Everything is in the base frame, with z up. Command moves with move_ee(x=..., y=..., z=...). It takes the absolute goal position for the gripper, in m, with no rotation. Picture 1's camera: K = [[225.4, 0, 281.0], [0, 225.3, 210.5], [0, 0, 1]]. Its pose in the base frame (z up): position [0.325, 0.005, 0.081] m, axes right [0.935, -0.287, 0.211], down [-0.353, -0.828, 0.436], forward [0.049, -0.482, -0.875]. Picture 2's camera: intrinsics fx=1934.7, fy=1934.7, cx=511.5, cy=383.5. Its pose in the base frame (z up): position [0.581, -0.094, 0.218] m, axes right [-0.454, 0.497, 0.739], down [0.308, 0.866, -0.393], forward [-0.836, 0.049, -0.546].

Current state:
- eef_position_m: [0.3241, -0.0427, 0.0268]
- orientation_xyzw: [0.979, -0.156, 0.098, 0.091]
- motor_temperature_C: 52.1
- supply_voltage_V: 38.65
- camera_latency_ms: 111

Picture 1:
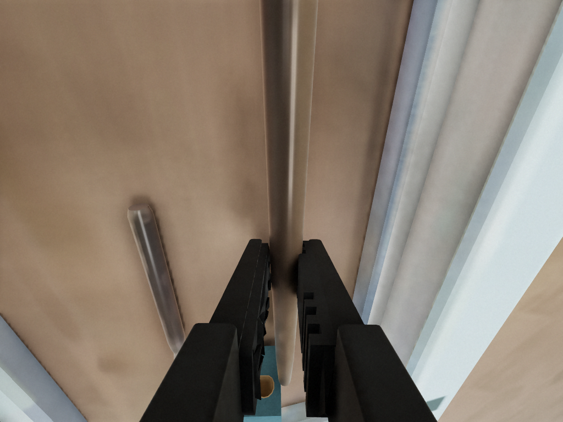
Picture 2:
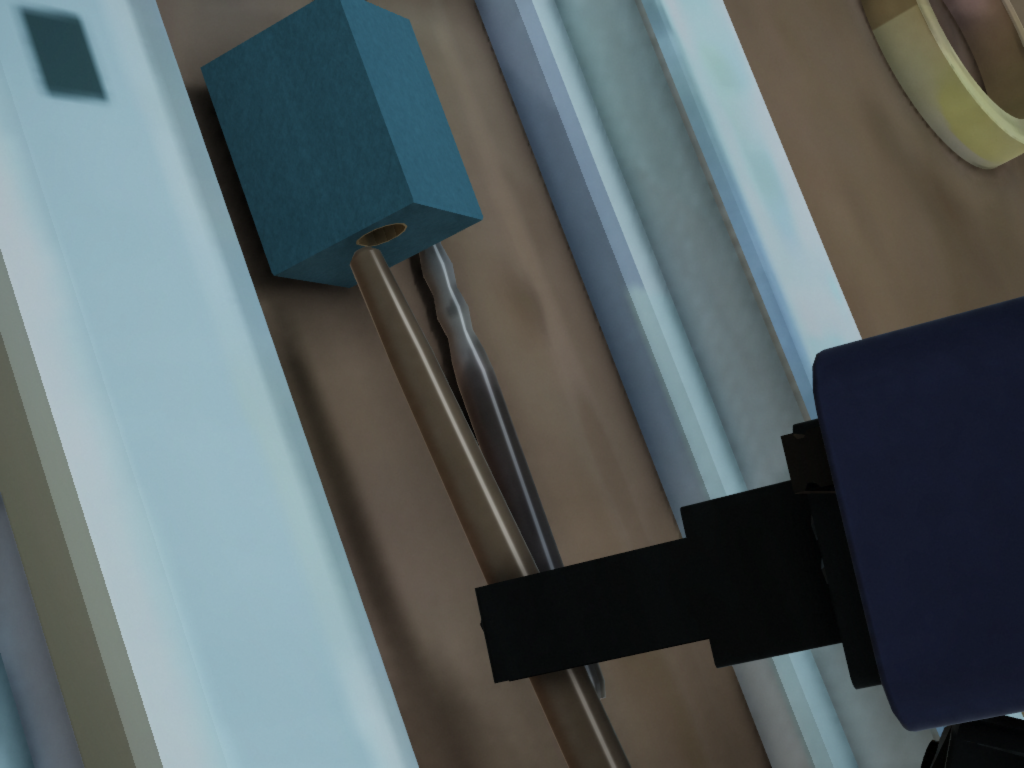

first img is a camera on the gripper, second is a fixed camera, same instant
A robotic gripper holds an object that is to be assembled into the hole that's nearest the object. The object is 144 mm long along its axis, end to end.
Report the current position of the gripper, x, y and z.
[0.3241, -0.0427, 0.0268]
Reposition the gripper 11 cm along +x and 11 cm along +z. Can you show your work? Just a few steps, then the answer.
Now at [0.3241, -0.0427, 0.0268]
Move by [0.1100, 0.0000, 0.1100]
x: 0.3241 + 0.1100 = 0.4341
y: -0.0427 + 0.0000 = -0.0427
z: 0.0268 + 0.1100 = 0.1368
So: move_ee(x=0.4341, y=-0.0427, z=0.1368)
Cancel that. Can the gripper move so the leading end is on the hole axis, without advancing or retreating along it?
move_ee(x=0.3150, y=-0.0399, z=0.0251)
